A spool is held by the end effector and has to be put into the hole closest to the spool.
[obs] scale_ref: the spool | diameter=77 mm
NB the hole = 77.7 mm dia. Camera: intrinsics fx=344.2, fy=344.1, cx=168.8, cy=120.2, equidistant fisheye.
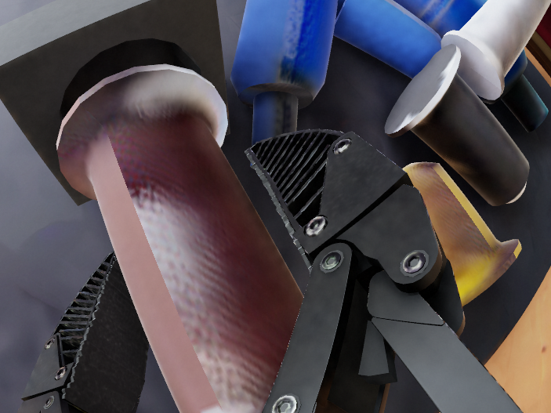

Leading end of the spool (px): [144, 141]
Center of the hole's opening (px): [135, 107]
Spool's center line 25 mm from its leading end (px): [162, 182]
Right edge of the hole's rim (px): [201, 71]
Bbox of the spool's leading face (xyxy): [57, 64, 223, 197]
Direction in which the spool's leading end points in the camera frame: [-0.33, -0.61, 0.72]
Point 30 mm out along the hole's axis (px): [157, 146]
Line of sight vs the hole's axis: 42°
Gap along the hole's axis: 28.4 mm
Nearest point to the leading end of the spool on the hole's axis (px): [156, 144]
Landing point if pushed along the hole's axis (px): [124, 104]
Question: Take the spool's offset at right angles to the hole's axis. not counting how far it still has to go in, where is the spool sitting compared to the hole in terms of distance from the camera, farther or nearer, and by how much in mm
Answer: nearer, 5.6 mm
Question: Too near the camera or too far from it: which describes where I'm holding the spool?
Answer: Too near the camera.
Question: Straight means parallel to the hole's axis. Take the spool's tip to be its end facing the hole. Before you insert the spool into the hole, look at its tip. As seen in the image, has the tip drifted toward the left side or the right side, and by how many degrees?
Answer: The right side, 4 degrees
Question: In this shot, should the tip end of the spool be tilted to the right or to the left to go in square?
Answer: It should be tilted to the left.
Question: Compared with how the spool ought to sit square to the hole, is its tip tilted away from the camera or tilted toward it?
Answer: Away from the camera
